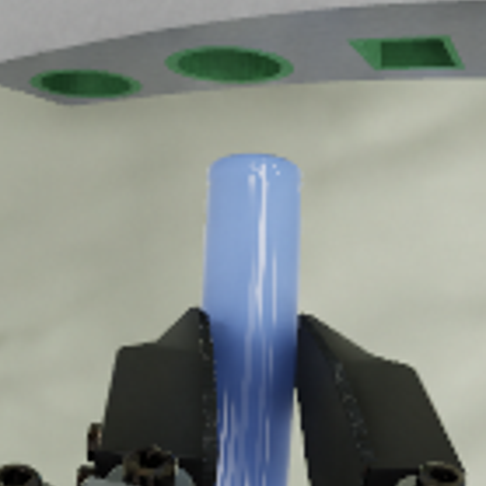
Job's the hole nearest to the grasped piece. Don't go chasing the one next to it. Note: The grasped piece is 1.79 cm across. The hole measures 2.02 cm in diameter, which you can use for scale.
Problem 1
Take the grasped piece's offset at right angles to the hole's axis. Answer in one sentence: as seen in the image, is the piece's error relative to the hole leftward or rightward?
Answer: Its error is rightward.
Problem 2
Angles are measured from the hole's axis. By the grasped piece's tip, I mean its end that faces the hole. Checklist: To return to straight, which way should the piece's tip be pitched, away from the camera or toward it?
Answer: The tip should be pitched 10° toward the camera.
